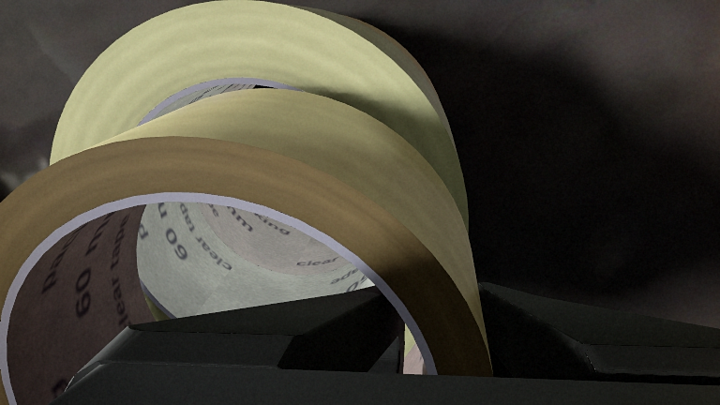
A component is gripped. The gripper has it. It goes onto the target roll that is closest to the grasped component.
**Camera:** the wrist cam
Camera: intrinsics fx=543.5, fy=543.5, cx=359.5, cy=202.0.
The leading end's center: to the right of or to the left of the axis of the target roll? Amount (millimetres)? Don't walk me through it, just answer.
right, 9 mm
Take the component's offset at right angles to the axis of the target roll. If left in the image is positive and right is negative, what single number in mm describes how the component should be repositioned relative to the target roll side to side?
+9 mm
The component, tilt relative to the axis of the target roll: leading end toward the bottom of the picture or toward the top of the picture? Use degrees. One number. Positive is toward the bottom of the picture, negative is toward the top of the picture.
-2.4
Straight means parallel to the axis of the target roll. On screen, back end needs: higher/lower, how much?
Higher, 2.4°
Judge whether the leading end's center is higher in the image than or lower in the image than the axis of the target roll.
lower
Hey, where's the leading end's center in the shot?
(280, 280)
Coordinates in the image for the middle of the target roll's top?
(251, 227)
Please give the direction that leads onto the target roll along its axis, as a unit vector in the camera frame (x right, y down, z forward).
[0.11, -0.31, 0.95]
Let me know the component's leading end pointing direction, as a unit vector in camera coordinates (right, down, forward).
[0.12, -0.35, 0.93]
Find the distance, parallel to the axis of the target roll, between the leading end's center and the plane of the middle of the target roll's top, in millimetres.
8 mm
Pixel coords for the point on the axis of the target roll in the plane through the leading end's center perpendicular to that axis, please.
(242, 238)
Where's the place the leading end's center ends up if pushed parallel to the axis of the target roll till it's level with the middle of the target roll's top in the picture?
(287, 267)
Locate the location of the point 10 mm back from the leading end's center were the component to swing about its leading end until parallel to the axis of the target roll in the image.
(270, 298)
